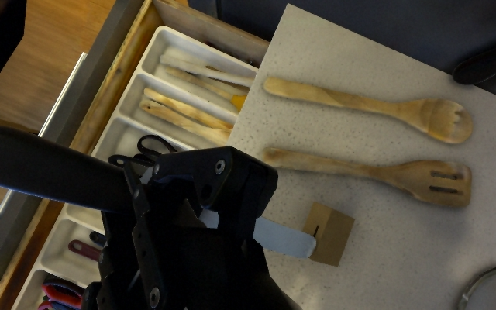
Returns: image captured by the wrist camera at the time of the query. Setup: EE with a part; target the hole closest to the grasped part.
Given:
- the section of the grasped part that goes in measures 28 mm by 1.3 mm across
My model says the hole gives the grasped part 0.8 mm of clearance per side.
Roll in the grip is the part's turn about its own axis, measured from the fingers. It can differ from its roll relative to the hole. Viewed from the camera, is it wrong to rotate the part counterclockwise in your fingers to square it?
Yes

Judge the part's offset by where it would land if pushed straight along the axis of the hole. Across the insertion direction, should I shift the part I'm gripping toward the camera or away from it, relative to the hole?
I should shift it away from the camera.

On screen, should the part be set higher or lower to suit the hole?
higher
